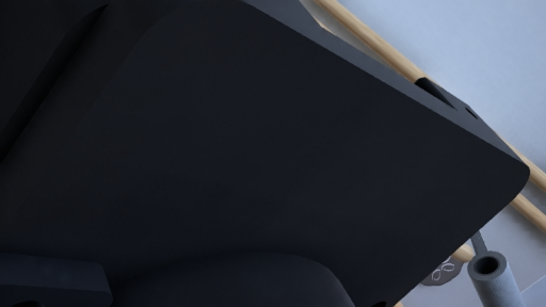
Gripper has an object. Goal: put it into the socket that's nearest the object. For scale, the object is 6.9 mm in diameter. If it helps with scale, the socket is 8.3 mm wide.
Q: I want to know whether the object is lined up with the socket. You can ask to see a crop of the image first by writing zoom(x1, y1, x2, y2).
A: zoom(436, 197, 546, 307)
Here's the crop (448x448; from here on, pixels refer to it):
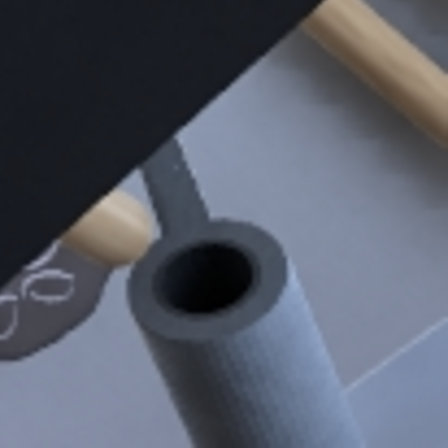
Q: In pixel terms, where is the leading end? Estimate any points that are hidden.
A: (125,236)
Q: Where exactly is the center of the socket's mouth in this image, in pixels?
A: (206,278)
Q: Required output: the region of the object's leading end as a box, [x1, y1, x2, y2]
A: [92, 201, 157, 272]
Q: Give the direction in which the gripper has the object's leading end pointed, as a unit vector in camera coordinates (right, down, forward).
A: [0.74, 0.43, 0.52]
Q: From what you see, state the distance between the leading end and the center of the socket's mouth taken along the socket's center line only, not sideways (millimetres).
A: 4 mm
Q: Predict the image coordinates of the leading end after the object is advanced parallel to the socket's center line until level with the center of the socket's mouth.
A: (138,266)
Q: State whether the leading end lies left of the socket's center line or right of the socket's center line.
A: left
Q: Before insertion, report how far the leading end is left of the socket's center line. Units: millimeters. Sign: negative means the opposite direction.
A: 5
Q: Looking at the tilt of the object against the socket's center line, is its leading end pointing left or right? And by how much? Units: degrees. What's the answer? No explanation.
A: right, 22°
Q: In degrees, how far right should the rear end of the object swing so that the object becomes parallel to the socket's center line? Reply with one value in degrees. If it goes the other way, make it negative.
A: 22
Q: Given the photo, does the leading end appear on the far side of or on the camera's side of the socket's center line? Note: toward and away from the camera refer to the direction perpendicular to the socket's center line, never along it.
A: far side
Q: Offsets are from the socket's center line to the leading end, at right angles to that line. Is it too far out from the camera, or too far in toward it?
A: Too far out from the camera, 4 mm.
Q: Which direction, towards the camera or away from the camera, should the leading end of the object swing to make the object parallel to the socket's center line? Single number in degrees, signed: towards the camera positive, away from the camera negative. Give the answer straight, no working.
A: 13
